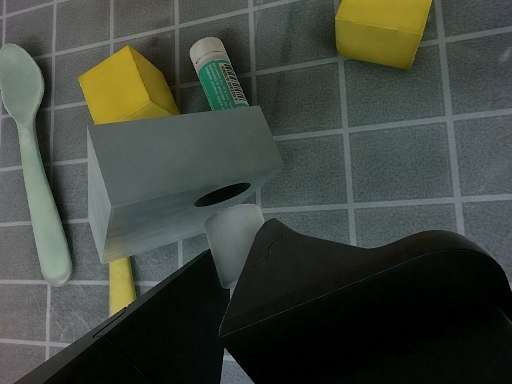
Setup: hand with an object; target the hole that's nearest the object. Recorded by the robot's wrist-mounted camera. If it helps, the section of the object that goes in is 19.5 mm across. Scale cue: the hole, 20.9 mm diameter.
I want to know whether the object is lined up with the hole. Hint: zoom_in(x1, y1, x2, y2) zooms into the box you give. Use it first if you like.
zoom_in(160, 120, 310, 270)
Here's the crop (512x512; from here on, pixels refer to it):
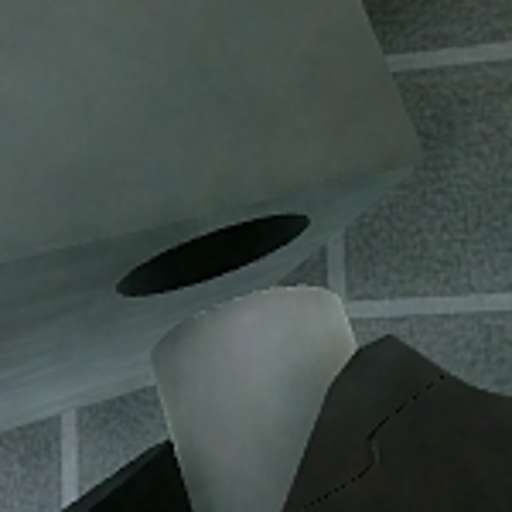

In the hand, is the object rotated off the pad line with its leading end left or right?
Right

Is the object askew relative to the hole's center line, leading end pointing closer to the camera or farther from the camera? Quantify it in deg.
Farther, 10°

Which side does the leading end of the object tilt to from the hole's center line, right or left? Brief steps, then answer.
Leading end at (245, 330)
10 mm back along its center line: (275, 427)
If it were straight, that would be at (281, 428)
The difference has a component of 5.5 px left
At about 10.65 px/mm, that's 5.5 / 10.65 = 0.5 mm
Its back end leans asin(0.5 / 10) = 3° that way, so its leading end points right
Final answer: Right

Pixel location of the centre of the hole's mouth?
(214, 256)

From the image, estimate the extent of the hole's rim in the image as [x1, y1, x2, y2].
[116, 213, 310, 296]

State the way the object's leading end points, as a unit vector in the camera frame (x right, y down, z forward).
[-0.31, -0.88, 0.37]

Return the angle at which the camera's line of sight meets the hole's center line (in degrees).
78°

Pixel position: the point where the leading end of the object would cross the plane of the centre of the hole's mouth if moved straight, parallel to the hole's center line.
(214, 246)
